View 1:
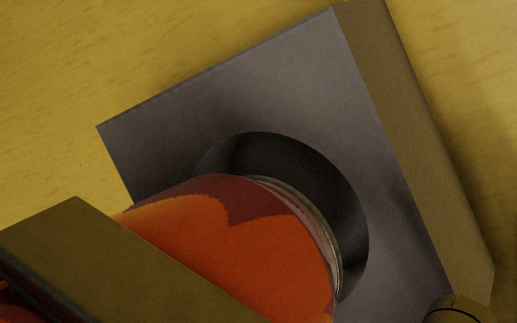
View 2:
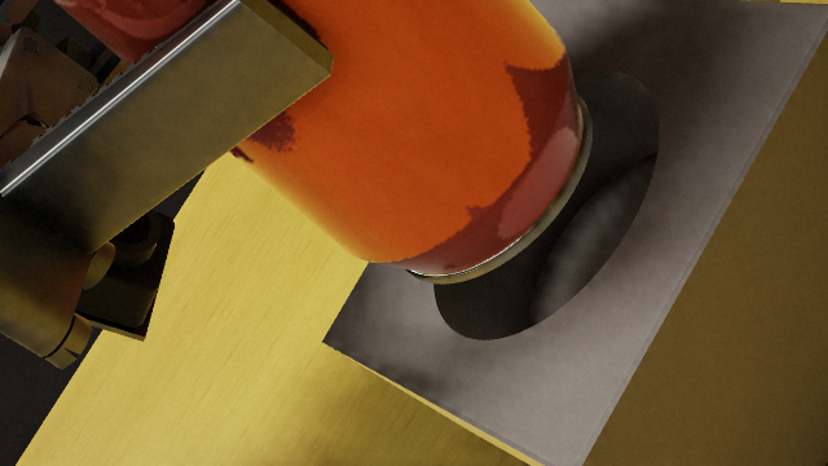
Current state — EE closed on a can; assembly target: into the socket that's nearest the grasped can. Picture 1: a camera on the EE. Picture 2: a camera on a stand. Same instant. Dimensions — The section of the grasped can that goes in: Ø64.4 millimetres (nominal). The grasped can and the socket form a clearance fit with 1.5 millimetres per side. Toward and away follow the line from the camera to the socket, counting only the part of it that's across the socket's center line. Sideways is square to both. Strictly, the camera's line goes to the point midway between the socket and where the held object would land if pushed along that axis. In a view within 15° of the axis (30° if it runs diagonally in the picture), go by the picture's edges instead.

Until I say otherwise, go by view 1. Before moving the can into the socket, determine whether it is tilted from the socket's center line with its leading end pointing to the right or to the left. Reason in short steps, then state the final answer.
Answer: Leading end at (268, 253)
20 mm back along its center line: (230, 280)
If it were straight, that would be at (239, 285)
The difference has a component of 9.1 px to the left
At about 3.44 px/mm, that's 9.1 / 3.44 = 2.6 mm
Its tail end leans asin(2.6 / 20) = 7° that way, so its leading end points to the right
So: right
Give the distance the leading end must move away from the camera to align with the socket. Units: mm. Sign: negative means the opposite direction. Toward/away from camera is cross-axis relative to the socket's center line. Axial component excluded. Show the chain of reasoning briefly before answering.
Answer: View 1: leading end at (268, 253), socket at (271, 227)
View 2: leading end at (491, 182), socket at (539, 202)
Let g be the gap along the axis, d the offset away from view 1's camera, and s the offset to the right in view 1
s ≈ 5.4 mm
In view 1 it looks 6.4 mm out along the axis: 0.6 g + 0.8 d - 0.02 s = 6.4
In view 2 it looks 11.0 mm out along the axis: 0.85 g + 0.31 d + 0.42 s = 11.0
Solving: g = 10.1 mm, d = 0.6 mm
So: -0.6
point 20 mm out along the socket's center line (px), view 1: (243, 255)
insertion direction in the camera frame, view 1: [0.45, -0.32, 0.83]
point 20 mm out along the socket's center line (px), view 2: (474, 155)
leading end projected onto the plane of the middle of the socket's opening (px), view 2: (523, 205)
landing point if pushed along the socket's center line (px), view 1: (281, 240)
